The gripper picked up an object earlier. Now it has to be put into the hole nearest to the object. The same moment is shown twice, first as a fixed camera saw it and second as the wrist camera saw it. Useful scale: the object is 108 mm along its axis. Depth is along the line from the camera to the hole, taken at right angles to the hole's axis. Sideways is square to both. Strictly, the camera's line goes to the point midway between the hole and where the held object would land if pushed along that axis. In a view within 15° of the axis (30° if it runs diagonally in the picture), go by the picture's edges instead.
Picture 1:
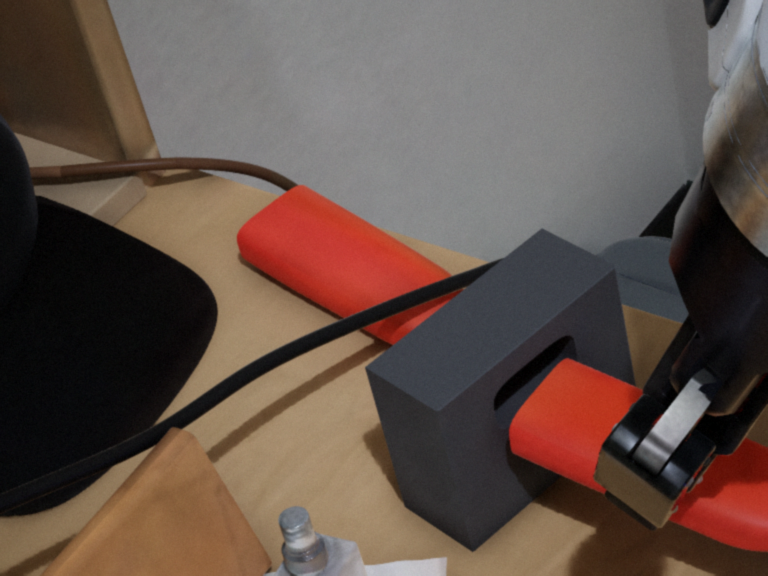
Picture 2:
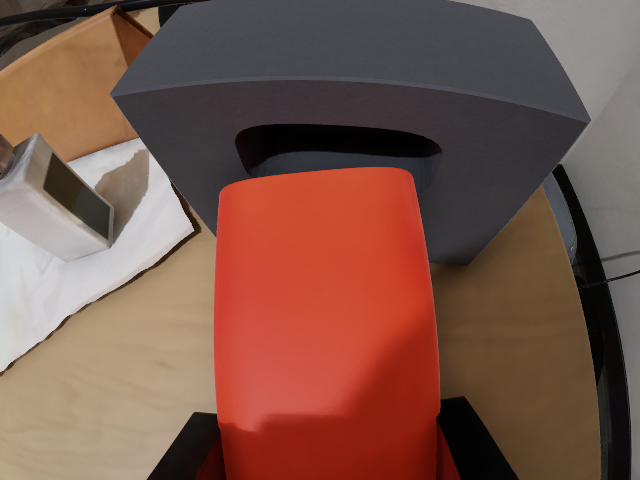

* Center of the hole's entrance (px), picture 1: [536, 382]
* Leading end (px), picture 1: [540, 405]
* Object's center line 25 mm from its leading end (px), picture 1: [598, 430]
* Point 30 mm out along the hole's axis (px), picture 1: [596, 416]
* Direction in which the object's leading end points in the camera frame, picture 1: [-0.79, -0.33, 0.51]
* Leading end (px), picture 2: [316, 194]
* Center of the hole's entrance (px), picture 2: [336, 162]
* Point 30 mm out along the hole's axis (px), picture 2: [318, 307]
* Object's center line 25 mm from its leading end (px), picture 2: [323, 312]
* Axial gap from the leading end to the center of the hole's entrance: 4.7 mm
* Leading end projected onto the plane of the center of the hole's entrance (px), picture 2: [319, 177]
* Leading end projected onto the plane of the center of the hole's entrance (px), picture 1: [530, 399]
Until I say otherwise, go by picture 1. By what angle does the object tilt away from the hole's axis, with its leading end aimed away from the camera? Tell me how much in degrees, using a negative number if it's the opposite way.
-9
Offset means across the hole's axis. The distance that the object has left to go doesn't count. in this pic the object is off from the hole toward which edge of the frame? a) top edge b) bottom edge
b
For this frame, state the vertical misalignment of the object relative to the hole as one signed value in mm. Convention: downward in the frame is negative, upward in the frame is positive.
-6.4 mm
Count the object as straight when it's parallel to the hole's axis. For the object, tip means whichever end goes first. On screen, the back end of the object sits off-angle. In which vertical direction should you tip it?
Down
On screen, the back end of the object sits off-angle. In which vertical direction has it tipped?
Up
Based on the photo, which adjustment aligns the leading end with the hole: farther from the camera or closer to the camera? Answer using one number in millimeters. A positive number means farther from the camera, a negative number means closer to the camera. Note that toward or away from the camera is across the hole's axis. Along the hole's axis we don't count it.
-2.7
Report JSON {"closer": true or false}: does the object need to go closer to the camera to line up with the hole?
{"closer": true}
